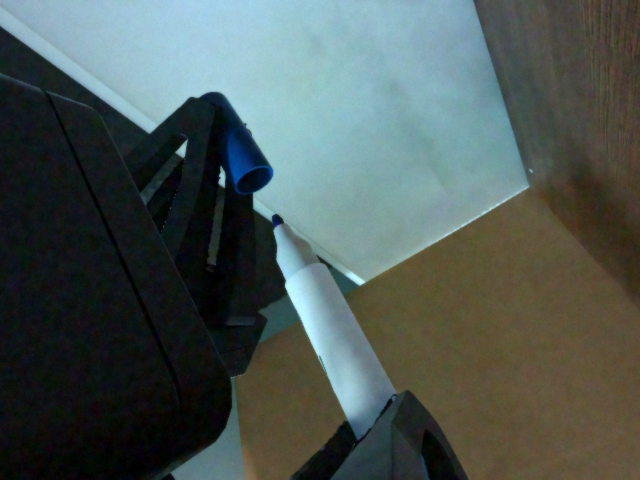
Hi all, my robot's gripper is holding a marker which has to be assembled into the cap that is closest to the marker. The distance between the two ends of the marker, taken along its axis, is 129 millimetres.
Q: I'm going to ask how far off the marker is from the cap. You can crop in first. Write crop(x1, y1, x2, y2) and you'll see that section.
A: crop(210, 130, 370, 290)
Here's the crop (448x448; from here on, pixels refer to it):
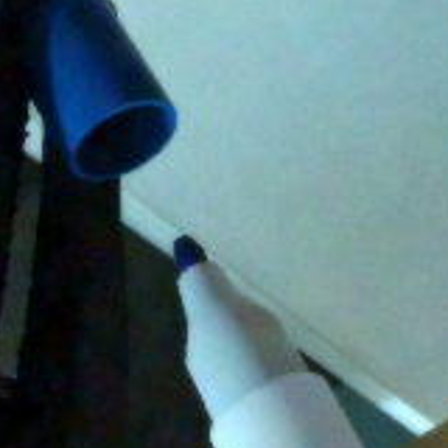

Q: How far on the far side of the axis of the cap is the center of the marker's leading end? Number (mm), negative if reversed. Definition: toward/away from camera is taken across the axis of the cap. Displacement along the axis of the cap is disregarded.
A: 8

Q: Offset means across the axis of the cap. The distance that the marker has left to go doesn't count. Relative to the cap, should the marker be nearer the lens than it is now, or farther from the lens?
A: Nearer

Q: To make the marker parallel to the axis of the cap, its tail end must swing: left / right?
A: right

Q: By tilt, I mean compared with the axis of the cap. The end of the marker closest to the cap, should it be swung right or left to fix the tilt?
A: It should be swung left.

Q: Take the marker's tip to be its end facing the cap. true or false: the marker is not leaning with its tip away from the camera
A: false

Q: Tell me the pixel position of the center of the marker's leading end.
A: (179, 237)

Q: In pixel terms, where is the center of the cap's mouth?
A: (124, 141)

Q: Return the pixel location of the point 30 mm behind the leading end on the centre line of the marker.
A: (277, 427)

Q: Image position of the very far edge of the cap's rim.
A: (138, 164)

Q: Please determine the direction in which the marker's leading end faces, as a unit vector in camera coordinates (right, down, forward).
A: [-0.43, -0.77, 0.46]

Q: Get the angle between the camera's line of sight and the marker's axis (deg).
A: 57°

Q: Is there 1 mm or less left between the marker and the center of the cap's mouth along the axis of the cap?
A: no

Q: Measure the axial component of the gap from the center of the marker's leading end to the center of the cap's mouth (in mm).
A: 12 mm

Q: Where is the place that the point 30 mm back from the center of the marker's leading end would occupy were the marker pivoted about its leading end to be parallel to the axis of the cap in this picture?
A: (294, 429)

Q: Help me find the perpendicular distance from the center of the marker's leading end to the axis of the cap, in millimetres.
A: 8 mm
